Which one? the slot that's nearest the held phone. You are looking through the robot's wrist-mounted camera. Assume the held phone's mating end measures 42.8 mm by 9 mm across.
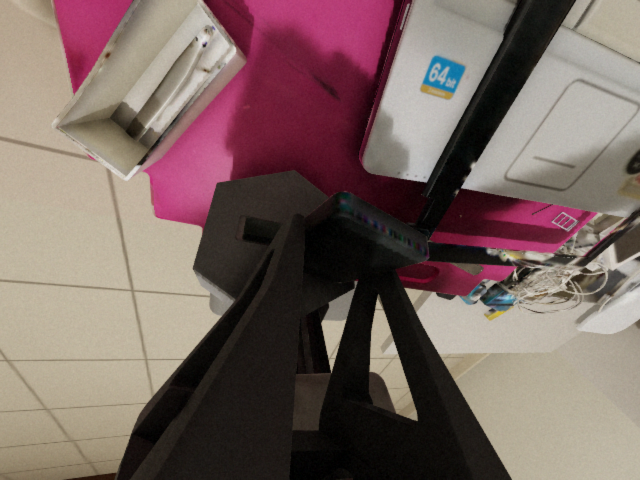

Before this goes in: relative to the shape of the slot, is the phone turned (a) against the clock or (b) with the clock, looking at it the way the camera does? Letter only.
b

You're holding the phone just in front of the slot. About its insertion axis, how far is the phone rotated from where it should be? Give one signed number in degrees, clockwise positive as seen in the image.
+6°

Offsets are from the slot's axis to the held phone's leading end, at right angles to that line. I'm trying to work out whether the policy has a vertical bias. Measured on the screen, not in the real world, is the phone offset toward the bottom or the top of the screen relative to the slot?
Bottom

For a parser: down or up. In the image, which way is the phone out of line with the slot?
down

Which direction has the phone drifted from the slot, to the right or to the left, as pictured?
It has drifted to the right.

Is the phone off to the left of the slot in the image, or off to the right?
It's off to the right.

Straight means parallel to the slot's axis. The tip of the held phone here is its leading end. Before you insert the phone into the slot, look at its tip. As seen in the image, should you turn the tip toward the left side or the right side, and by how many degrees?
The right side, 11 degrees

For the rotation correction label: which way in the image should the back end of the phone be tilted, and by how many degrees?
Left, 11°
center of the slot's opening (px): (288, 236)
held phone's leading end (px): (308, 265)
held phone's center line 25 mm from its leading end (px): (337, 252)
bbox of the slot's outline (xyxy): [241, 217, 327, 254]
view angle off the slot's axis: 27 deg
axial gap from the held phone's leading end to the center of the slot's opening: 5 mm
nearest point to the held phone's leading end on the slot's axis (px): (290, 232)
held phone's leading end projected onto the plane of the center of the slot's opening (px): (305, 268)
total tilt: 11 deg
